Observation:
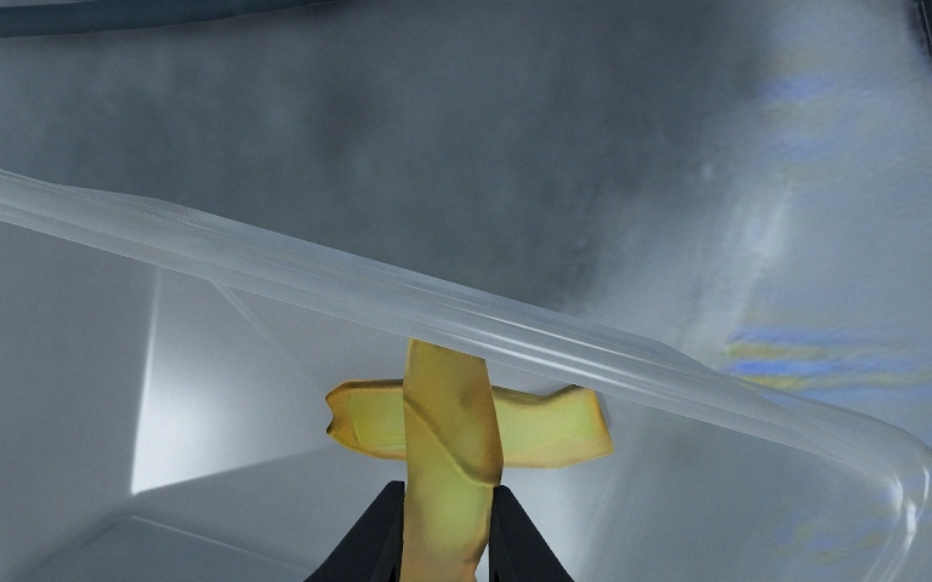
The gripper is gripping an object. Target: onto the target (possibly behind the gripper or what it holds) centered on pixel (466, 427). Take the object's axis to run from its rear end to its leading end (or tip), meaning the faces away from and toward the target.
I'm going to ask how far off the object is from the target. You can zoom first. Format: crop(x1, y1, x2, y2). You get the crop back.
crop(170, 2, 750, 582)
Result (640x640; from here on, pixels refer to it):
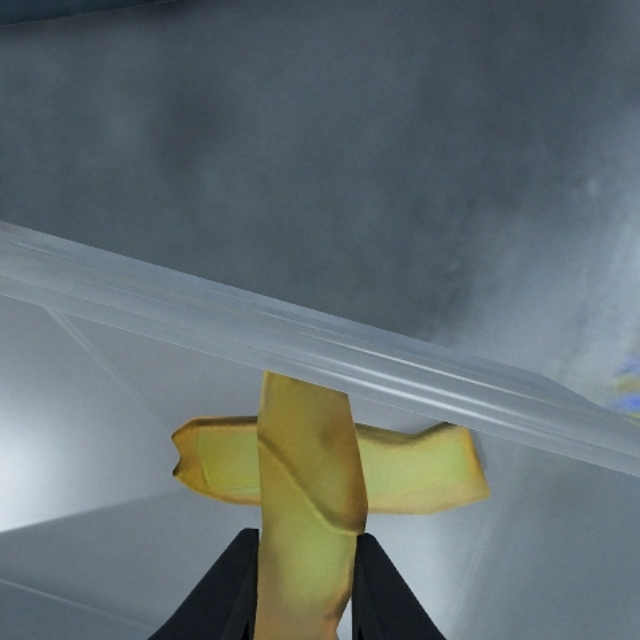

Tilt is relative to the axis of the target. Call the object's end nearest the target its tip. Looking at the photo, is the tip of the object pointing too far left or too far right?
It's pointing too far left.

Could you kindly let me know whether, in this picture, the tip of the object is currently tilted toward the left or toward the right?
The tip is tilted toward the left.

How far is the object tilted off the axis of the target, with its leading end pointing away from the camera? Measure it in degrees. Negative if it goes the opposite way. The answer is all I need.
-5.7

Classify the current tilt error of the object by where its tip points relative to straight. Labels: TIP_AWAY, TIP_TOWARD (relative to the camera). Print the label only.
TIP_TOWARD

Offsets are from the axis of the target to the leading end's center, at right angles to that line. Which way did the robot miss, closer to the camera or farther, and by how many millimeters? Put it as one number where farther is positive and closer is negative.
-1.7 mm

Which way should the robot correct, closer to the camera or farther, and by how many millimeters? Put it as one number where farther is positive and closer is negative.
+1.7 mm

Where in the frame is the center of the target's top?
[326, 469]

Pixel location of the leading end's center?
[307, 542]

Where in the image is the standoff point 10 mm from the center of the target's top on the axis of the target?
[322, 492]

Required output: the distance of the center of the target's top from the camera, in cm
13.7 cm

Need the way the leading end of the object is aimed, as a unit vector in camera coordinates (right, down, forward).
[-0.01, -0.35, 0.94]

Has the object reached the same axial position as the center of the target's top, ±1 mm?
no

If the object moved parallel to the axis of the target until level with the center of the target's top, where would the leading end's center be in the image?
[324, 462]
